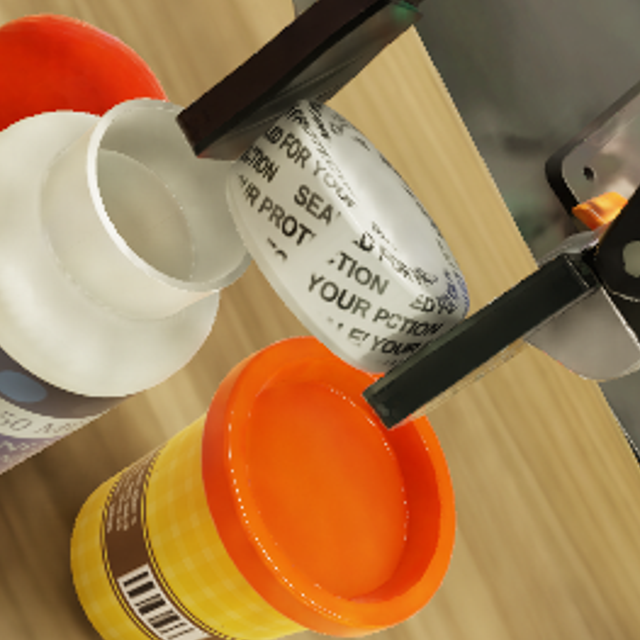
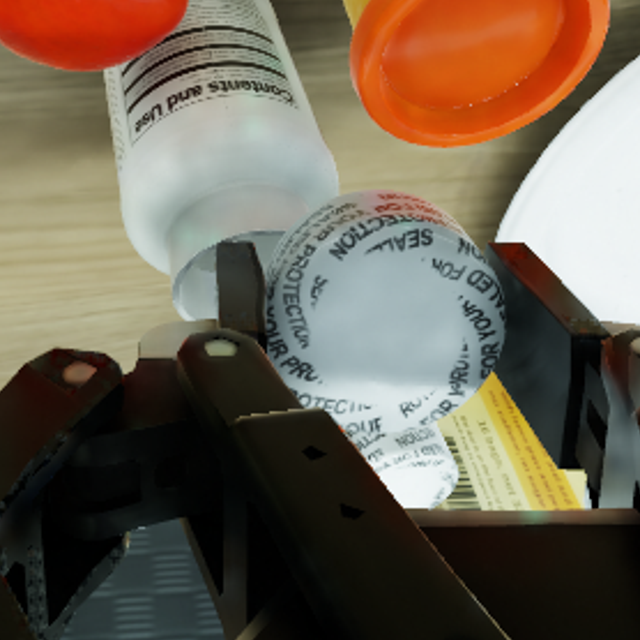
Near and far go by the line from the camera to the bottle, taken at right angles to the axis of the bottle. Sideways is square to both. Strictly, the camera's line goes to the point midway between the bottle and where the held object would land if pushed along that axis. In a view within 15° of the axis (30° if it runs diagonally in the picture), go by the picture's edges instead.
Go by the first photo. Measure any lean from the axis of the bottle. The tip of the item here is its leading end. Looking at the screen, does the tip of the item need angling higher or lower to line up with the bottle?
Higher
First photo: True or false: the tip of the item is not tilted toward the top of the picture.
True
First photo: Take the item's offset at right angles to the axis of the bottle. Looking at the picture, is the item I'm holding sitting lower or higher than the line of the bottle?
lower
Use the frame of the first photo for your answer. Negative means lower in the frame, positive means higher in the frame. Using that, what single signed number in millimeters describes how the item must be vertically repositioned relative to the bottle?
+20.5 mm
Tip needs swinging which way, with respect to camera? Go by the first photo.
Away from the camera.
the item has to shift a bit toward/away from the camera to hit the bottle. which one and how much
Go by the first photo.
toward, 4.9 mm
